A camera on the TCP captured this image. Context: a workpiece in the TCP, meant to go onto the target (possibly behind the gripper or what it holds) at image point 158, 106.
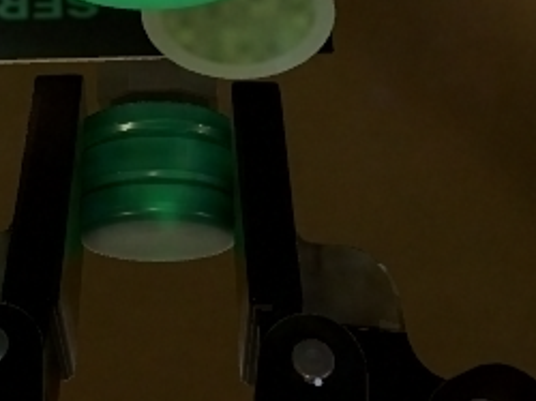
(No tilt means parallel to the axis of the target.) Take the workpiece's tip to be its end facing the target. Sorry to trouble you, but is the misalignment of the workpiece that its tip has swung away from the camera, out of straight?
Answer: Yes
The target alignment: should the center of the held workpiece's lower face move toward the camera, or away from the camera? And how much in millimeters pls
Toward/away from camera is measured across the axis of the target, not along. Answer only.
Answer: away, 4.0 mm
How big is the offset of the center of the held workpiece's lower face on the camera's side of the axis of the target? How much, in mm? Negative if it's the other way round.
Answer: 4.0
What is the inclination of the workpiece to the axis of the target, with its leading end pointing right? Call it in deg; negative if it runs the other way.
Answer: 1.5
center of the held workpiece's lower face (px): [157, 131]
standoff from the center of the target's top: 5.1 mm
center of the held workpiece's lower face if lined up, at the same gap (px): [158, 137]
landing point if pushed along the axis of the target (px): [156, 99]
